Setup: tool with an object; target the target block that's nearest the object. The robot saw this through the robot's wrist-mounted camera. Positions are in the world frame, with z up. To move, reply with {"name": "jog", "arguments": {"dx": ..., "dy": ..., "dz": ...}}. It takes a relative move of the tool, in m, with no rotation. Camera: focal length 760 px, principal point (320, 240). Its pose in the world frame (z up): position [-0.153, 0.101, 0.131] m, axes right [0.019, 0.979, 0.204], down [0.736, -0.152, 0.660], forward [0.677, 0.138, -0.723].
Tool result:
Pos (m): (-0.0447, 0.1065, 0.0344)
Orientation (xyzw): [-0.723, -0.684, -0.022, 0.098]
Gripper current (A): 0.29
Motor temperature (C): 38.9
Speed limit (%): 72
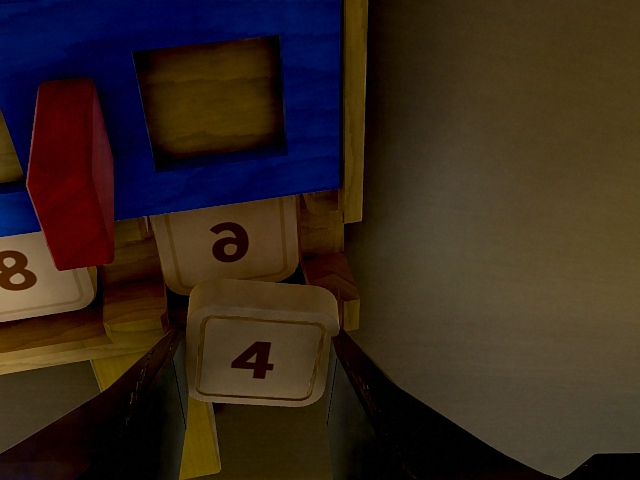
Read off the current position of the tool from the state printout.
(-0.0447, 0.1065, 0.0344)
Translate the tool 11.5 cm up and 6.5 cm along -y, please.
{"name": "jog", "arguments": {"dx": 0.0000, "dy": -0.0650, "dz": 0.1150}}
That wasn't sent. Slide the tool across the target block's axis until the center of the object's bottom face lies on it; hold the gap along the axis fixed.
{"name": "jog", "arguments": {"dx": -0.0115, "dy": -0.0031, "dz": 0.0000}}
